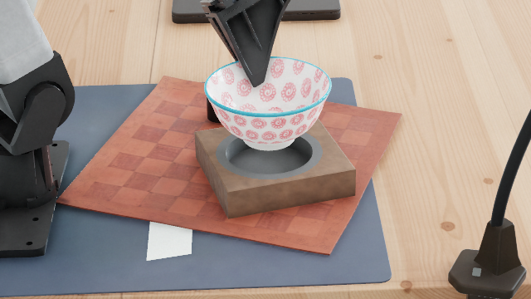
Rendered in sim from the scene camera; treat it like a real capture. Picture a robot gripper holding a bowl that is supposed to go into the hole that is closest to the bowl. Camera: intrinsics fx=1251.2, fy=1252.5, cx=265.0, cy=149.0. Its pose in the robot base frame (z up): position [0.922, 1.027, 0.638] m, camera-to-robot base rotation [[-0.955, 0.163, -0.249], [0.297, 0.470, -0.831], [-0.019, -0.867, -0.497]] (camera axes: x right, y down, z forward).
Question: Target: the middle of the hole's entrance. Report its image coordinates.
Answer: (269, 151)

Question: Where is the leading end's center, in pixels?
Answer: (269, 138)

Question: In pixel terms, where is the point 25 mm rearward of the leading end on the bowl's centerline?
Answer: (268, 115)

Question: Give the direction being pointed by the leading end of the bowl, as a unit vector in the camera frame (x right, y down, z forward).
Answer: [0.03, 0.87, 0.50]

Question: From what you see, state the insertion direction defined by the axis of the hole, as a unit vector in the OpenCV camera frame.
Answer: [0.02, 0.87, 0.50]

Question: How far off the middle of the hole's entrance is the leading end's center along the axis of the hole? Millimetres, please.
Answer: 15.9 mm

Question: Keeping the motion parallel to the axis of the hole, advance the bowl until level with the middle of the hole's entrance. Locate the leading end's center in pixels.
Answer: (269, 152)

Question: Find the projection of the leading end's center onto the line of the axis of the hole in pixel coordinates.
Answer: (268, 137)

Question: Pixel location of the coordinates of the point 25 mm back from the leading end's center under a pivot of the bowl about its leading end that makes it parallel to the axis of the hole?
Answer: (268, 115)

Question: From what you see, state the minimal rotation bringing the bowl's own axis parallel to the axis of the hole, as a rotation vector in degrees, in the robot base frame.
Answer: [0, 0, 0]

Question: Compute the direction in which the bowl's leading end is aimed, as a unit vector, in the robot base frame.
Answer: [-0.01, 0.00, -1.00]

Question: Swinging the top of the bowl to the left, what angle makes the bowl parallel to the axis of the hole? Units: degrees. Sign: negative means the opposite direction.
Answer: -0.5

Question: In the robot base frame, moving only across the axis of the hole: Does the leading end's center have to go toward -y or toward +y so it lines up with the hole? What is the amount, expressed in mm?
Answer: 1.4 mm -y
